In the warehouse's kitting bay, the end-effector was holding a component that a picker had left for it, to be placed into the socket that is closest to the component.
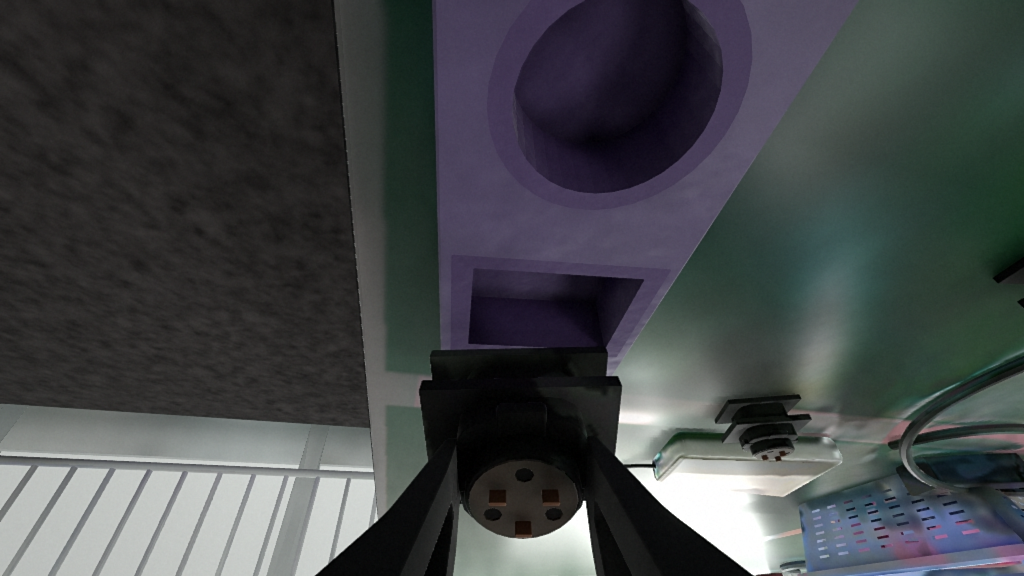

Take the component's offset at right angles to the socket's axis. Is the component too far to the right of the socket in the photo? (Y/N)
N
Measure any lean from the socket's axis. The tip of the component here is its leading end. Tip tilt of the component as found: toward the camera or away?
As found, the tip is tilted 27° away from the camera.
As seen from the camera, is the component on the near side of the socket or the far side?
far
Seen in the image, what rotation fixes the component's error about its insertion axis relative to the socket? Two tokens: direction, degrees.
clockwise 8
